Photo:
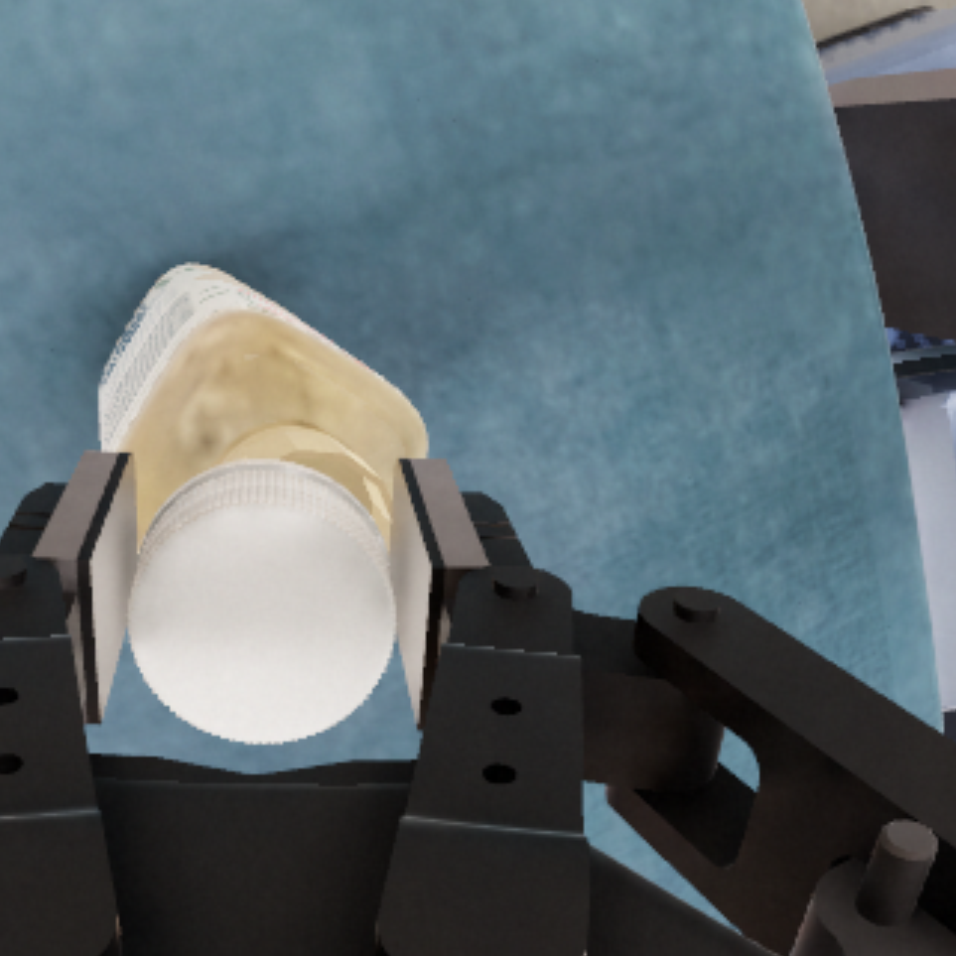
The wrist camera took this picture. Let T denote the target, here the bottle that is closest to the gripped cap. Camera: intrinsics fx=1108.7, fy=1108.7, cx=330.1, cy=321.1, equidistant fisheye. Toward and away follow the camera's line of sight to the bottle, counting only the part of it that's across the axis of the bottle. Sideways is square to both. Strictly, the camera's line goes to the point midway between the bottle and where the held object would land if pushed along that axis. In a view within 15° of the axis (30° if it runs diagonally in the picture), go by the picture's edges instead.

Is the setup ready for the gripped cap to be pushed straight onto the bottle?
Not yet. Tilt the gripped cap's back end 8° to the right and 4° further from the camera, pivoting on its leading end. Shift the gripped cap 9.7 mm to the right and 7.0 mm further from the camera. Then push it straight on.
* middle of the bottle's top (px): (310, 539)
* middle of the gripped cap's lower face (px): (262, 580)
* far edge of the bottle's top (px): (350, 614)
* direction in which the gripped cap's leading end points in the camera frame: [-0.05, -0.12, 0.99]
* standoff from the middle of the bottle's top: 23.9 mm
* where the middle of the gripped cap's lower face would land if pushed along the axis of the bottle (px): (241, 532)
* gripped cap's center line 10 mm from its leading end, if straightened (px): (273, 604)
